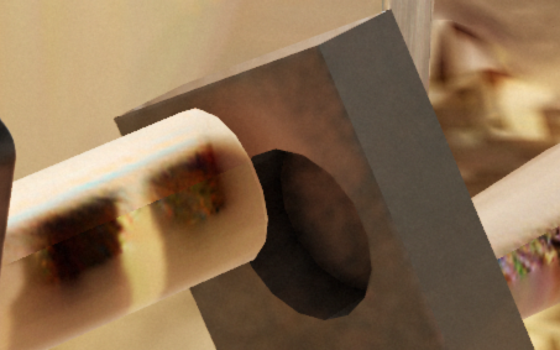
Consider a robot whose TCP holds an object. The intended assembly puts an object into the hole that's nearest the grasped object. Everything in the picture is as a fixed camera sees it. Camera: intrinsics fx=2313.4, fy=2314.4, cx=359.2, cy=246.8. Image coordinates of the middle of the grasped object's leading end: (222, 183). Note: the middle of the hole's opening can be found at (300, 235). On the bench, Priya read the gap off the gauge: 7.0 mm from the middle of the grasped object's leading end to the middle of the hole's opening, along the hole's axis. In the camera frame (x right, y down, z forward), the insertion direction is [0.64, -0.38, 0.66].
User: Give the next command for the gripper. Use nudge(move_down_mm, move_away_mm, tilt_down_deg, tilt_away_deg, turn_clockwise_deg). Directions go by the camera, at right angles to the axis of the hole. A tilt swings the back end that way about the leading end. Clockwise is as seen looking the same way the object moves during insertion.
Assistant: nudge(22.3, -9.8, 5, -12, 0)
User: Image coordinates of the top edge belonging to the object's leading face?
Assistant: (187, 109)
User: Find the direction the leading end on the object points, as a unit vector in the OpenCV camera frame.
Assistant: [0.79, -0.37, 0.49]
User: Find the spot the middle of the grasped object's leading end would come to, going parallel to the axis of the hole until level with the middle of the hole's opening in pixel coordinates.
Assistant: (239, 174)
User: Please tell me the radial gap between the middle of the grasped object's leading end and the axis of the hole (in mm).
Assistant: 24.4
